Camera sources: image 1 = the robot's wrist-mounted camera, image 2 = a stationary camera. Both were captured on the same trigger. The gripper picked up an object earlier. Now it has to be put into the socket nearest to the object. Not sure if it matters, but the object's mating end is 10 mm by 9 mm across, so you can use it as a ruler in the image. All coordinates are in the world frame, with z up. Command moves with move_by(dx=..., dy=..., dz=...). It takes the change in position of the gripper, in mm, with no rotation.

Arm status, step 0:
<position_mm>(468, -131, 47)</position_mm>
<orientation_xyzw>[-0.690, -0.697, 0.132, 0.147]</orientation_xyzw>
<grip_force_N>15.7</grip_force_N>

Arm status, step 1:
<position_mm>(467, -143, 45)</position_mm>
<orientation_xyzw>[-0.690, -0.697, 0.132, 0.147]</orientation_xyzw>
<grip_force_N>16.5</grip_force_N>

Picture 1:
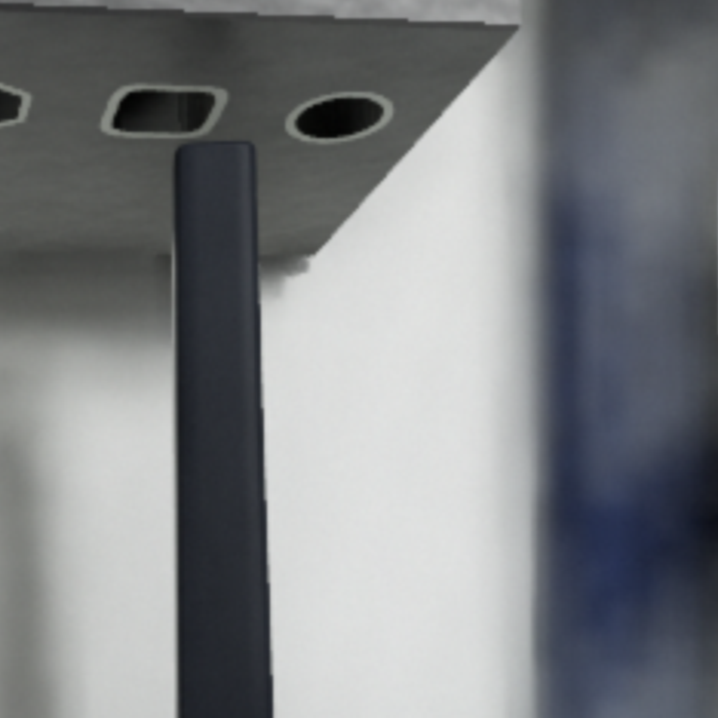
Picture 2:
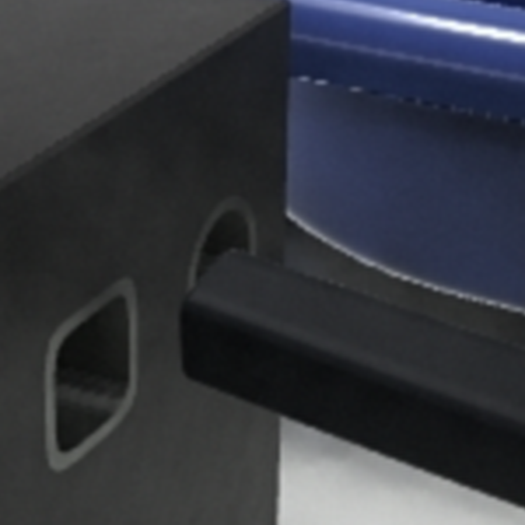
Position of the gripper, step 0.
(468, -131, 47)

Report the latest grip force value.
16.5 N
